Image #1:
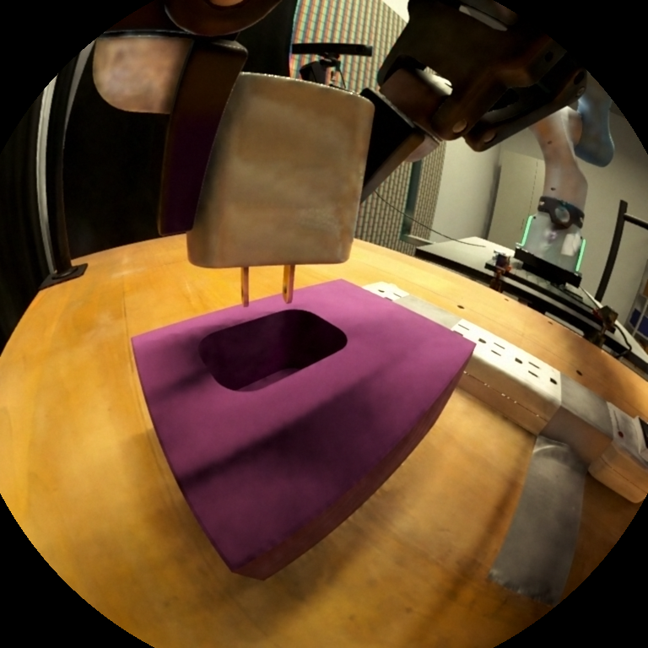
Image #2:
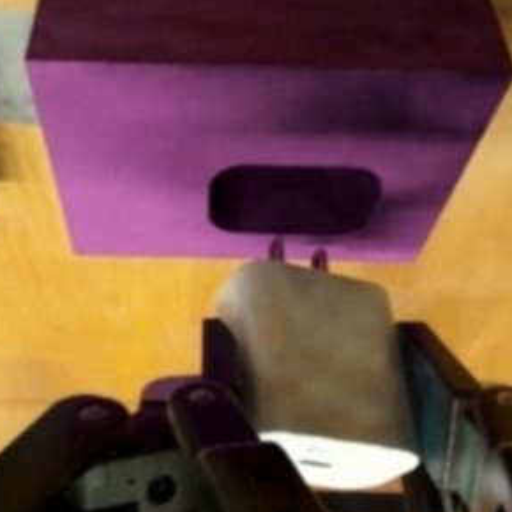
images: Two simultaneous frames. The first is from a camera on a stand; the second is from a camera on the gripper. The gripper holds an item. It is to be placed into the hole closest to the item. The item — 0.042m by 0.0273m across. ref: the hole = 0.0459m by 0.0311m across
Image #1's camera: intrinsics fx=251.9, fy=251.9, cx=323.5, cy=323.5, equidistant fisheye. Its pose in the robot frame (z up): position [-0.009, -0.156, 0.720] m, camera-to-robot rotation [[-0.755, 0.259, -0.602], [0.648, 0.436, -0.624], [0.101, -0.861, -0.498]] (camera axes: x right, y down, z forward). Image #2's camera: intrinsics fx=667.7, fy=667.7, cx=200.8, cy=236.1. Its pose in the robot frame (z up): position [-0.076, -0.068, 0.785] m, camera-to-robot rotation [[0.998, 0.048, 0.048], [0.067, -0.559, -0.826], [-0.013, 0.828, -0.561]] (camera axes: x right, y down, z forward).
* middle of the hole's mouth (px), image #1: (274, 341)
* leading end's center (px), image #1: (266, 302)
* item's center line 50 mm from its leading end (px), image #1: (280, 123)
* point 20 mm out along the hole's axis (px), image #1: (274, 280)
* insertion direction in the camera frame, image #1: [-0.10, 0.86, 0.50]
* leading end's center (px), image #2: (296, 246)
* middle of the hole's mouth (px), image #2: (292, 202)
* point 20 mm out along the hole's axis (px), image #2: (297, 265)
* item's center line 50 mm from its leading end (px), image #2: (312, 429)
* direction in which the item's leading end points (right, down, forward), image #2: [0.02, -0.81, 0.59]
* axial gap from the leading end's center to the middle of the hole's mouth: 12.2 mm
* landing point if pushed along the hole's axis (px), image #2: (293, 209)
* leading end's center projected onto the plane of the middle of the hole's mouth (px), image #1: (266, 337)
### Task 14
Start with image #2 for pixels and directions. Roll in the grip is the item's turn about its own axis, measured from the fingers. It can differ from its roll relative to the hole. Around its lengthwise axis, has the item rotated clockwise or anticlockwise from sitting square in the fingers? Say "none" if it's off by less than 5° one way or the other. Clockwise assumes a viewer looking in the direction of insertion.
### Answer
clockwise
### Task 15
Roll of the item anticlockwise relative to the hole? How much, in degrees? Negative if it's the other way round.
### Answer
-19.9
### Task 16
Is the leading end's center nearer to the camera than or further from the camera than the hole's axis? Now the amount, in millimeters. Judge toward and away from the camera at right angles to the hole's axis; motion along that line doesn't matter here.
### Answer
further, 3.2 mm
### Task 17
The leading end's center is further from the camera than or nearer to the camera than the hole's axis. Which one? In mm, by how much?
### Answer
further, 3.2 mm
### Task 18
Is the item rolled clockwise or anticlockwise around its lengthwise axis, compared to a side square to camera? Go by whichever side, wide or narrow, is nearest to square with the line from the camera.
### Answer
clockwise
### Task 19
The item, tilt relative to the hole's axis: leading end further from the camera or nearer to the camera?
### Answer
further
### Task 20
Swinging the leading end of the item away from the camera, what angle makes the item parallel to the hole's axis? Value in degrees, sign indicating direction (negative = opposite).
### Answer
-2.3
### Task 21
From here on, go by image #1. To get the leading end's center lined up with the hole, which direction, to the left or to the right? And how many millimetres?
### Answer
right, 2.4 mm
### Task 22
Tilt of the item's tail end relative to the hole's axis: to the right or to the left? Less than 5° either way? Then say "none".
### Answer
none
